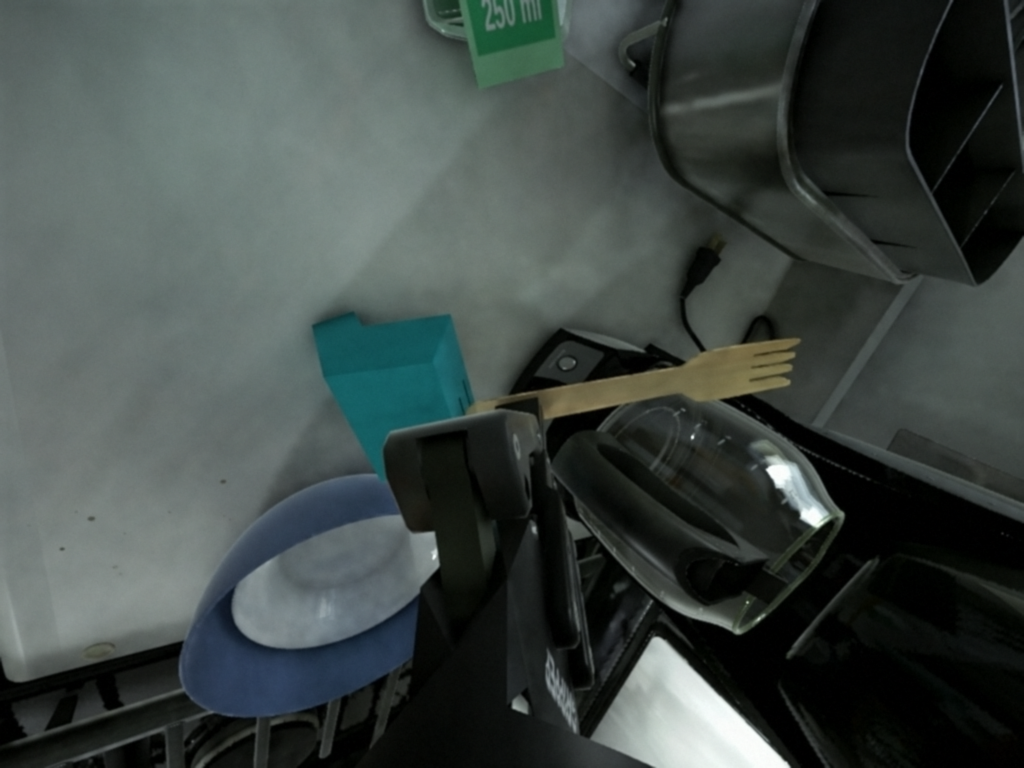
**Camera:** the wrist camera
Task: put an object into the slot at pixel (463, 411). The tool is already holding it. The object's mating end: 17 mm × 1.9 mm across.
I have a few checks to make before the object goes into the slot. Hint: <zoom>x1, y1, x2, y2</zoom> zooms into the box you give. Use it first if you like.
<zoom>430, 330, 610, 510</zoom>
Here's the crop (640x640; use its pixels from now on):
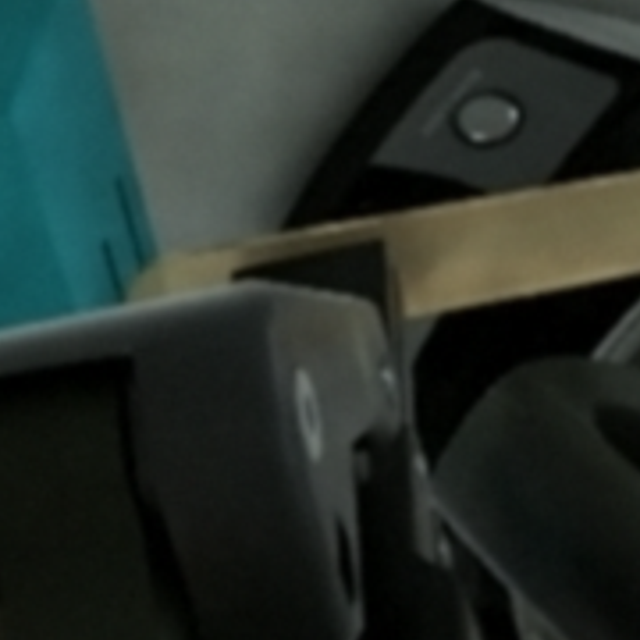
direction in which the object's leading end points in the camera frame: [-0.98, 0.18, 0.04]

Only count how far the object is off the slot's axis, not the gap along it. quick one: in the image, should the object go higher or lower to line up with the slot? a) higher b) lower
a

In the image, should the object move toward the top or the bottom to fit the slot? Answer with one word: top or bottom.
top
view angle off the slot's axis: 76°

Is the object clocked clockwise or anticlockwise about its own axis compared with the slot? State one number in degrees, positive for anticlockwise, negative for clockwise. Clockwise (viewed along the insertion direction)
-5
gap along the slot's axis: 1.9 mm
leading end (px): (125, 317)

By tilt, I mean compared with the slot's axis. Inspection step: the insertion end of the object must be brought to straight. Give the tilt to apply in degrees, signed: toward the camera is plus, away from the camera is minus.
-3°
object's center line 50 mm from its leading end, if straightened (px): (481, 276)
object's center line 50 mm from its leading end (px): (476, 255)

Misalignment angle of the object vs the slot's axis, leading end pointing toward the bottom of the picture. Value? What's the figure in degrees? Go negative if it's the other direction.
3
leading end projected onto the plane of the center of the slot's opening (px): (112, 318)
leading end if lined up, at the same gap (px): (131, 287)
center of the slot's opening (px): (118, 289)
